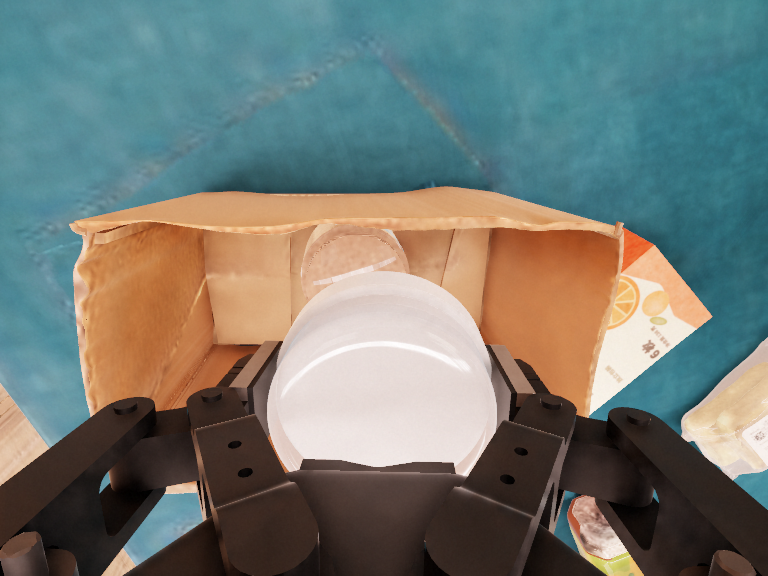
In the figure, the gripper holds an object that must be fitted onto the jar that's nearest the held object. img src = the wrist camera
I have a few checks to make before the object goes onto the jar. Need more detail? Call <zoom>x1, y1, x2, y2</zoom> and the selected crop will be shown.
<zoom>240, 120, 660, 540</zoom>
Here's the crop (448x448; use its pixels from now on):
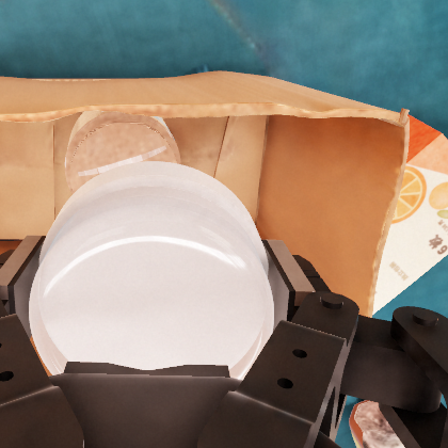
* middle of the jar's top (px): [124, 176]
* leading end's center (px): [154, 262]
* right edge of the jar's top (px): [178, 167]
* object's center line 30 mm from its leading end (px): [150, 317]
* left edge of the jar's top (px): [70, 186]
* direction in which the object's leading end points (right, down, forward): [0.03, -0.33, 0.94]
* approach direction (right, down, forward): [-0.11, -0.35, 0.93]
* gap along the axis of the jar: 11.01 cm
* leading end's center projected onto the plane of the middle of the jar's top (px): [132, 160]

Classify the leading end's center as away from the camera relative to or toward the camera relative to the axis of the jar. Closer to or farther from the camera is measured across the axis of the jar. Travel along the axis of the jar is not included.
toward

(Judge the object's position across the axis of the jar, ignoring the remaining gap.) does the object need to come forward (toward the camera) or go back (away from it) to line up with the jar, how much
back, 8.7 mm

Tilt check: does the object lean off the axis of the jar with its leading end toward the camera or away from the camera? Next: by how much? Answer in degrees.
away, 2.6 degrees

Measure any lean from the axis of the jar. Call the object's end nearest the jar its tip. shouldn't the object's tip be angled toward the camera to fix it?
yes

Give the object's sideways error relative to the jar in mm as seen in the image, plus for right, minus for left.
+5.8 mm

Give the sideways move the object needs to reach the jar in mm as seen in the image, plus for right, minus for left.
-5.8 mm

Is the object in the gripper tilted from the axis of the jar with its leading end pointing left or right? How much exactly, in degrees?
right, 7.7 degrees

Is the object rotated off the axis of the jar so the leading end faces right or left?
right
